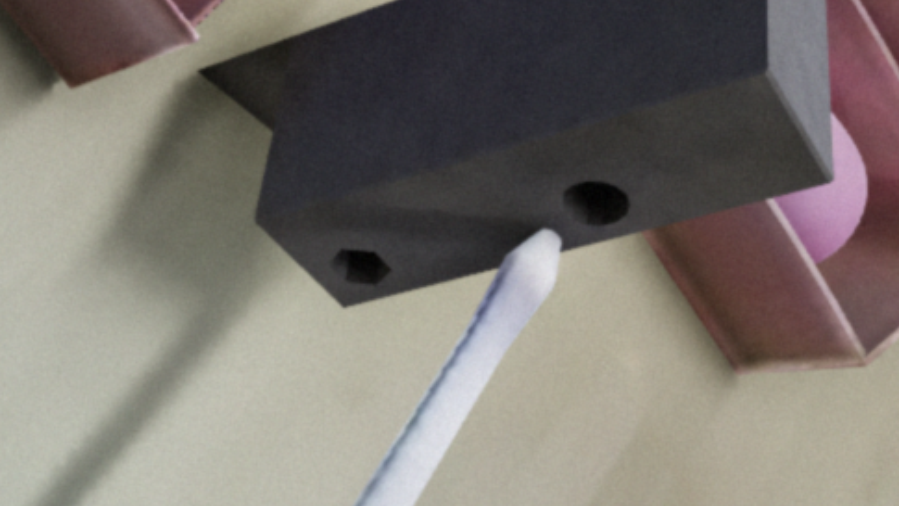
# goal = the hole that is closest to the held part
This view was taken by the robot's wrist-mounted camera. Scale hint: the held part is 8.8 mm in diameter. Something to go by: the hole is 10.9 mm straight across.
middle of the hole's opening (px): [594, 203]
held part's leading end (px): [549, 238]
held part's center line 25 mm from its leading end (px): [479, 349]
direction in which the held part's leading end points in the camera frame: [0.45, -0.67, 0.59]
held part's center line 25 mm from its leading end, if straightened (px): [539, 372]
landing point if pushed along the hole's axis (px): [550, 234]

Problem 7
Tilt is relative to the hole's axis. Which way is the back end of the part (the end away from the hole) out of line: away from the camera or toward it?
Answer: Toward it

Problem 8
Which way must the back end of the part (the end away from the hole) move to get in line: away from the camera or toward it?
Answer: Away from the camera

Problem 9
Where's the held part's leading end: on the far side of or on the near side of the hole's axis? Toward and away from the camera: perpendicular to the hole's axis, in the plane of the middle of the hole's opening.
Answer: far side

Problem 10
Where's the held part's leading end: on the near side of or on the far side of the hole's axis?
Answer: far side
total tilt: 22°
